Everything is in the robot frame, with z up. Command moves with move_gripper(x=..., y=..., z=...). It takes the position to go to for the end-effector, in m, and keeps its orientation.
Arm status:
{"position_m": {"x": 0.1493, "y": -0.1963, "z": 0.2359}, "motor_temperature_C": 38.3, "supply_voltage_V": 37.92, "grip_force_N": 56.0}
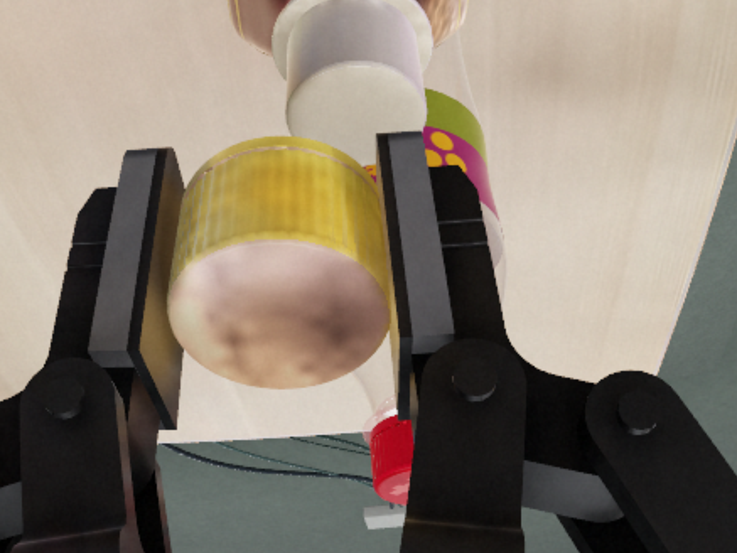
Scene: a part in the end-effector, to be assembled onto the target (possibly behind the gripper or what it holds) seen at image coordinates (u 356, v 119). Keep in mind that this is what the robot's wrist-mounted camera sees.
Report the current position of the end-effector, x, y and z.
{"x": 0.1493, "y": -0.1963, "z": 0.2359}
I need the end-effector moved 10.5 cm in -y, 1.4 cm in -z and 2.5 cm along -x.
move_gripper(x=0.1243, y=-0.3013, z=0.2219)
